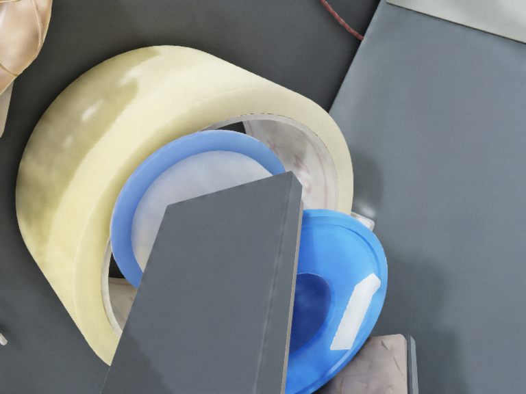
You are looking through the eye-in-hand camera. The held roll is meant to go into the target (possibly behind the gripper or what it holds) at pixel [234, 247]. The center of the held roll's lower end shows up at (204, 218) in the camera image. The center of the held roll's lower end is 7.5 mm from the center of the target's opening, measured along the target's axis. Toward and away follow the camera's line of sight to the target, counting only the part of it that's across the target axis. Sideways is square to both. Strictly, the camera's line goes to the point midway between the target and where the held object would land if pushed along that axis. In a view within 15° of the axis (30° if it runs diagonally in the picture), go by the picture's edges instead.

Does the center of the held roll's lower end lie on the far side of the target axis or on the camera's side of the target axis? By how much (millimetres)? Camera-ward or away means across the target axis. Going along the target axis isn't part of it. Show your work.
Leading end at (204, 218), target at (234, 247)
Gap along the axis ≈ 7.5 mm
Pushed straight in, it lands at (190, 206)
Its miss has a component of 59.8 px towards the camera
Scale that way ≈ 2.56 px/mm
Offset = 59.8 / 2.56 = 23.4 mm
Answer: 23.4 mm to the camera's side
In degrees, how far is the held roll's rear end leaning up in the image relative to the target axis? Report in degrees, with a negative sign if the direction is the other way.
-6
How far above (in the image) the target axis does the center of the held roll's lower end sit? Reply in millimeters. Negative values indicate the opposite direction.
0.5
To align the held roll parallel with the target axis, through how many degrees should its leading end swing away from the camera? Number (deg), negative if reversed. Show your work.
If it were straight, the held roll would be seen about 42° from end-on
It's seen about 37° from end-on
Its rear end leans 42 - 37 = 5° towards the camera, so its leading end points away from the camera
Answer: -5
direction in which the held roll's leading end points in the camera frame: [-0.46, -0.44, 0.77]
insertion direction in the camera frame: [-0.58, -0.41, 0.70]
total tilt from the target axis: 8°
